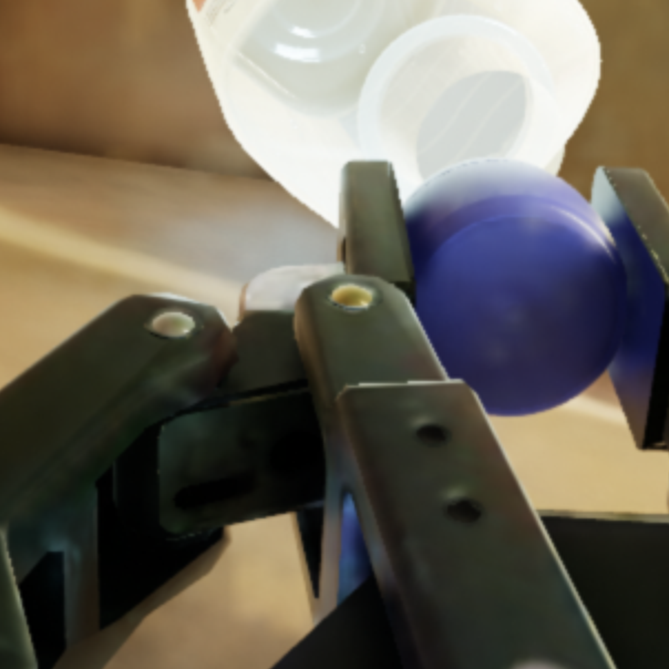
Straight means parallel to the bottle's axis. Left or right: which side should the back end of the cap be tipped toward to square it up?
Right
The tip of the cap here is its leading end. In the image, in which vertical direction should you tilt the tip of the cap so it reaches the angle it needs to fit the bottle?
Up
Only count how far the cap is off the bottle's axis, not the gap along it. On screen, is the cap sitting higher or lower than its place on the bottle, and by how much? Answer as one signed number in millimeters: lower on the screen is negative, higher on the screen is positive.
-12 mm
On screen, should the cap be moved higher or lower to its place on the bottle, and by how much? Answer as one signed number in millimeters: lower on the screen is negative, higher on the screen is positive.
+12 mm
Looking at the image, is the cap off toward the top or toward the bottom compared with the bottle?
It's off toward the bottom of the image.
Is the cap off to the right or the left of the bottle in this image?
The left
